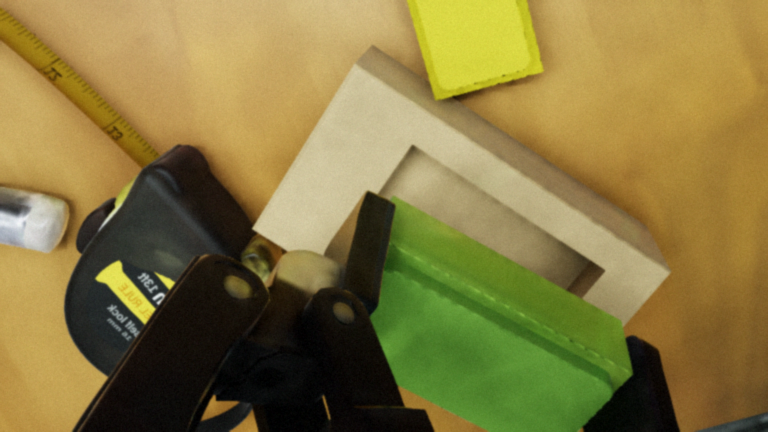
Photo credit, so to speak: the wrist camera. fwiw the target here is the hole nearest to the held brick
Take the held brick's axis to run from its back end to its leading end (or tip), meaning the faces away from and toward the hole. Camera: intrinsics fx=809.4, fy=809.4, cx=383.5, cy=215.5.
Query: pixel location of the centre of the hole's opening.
[476, 252]

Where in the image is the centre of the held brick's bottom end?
[473, 304]

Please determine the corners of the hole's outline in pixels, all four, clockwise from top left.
[411, 143], [605, 270], [536, 353], [349, 234]

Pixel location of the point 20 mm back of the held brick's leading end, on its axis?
[472, 358]

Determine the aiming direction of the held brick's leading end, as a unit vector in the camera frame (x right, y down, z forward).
[0.11, -0.50, 0.86]

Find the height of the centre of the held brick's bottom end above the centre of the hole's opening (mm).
33.3 mm

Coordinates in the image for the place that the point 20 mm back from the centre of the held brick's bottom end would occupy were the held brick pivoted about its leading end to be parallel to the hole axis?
[472, 344]

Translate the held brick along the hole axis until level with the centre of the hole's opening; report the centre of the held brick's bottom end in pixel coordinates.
[474, 253]

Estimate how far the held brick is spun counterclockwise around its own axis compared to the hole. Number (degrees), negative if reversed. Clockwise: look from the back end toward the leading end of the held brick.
2

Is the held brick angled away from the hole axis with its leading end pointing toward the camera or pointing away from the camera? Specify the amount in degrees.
Toward, 11 deg

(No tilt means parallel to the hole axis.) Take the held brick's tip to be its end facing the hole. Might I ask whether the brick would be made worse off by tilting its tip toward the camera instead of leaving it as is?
Yes

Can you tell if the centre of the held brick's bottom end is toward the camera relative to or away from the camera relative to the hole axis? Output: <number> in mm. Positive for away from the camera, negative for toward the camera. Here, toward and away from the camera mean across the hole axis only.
0.2

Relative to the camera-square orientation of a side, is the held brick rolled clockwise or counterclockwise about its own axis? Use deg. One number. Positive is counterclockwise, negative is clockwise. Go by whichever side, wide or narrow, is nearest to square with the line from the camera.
-32
